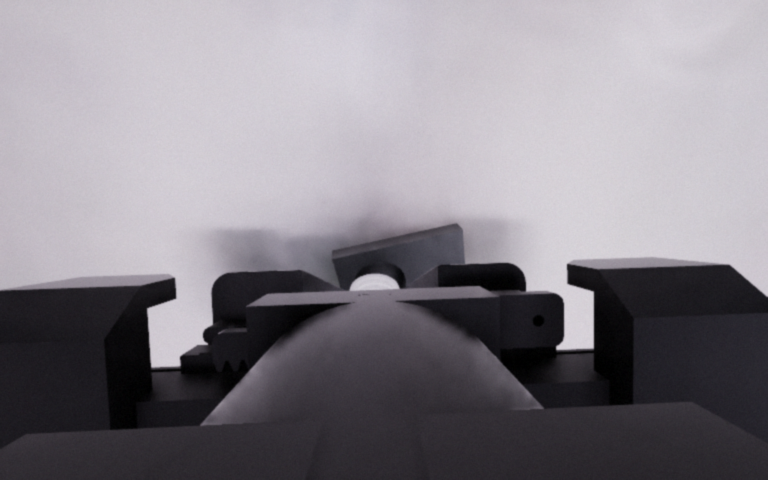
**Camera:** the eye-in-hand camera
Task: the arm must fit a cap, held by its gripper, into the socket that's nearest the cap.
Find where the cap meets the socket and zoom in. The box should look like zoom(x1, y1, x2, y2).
zoom(320, 200, 450, 330)
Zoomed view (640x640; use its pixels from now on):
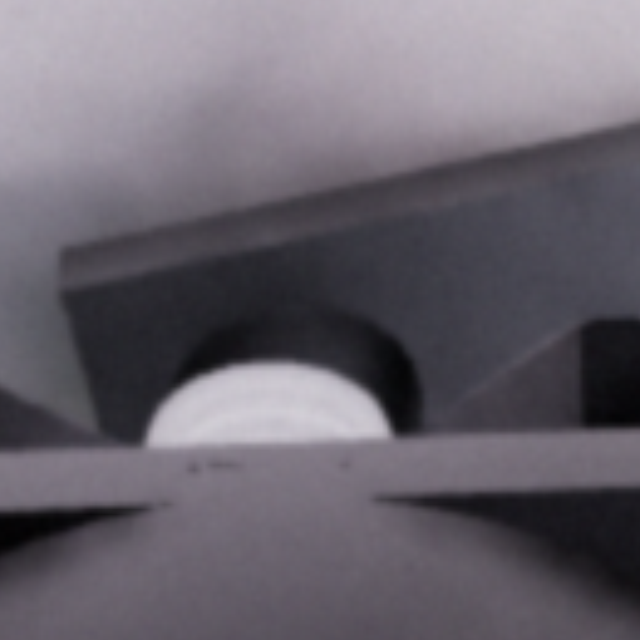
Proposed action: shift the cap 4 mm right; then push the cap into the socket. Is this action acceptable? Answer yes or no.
No. Tilt the cap's rear end 6° right and 14° to the near side, pivoting on its leading end. Then make that move, and guide it straight in.
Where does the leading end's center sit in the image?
[269, 443]
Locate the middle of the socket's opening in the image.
[294, 418]
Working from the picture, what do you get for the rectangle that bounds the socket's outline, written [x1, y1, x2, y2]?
[163, 304, 422, 524]
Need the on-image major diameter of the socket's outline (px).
261
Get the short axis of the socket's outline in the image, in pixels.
217
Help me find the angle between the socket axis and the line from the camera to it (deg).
34
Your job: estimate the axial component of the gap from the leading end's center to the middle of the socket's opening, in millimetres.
5
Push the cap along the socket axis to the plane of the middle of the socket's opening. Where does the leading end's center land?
[266, 421]
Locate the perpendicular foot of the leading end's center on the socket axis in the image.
[298, 440]
